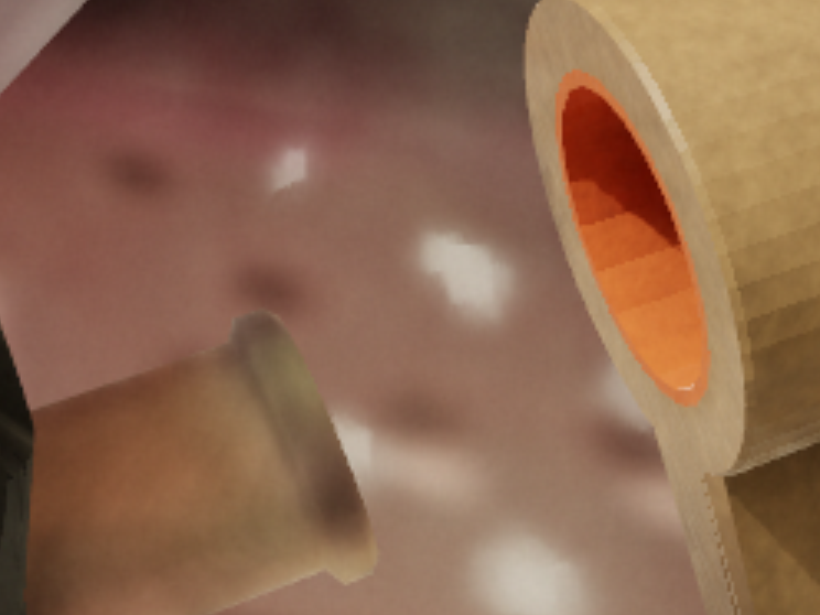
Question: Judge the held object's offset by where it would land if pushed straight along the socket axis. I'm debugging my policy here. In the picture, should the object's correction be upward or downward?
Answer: Upward
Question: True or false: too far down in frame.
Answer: True
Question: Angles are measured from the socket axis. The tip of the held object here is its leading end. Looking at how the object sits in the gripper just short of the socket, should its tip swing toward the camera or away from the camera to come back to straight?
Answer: Its tip should swing 3.5° away from the camera.
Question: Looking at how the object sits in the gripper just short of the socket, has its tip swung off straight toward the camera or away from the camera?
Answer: Its tip has swung 3.5° toward the camera.
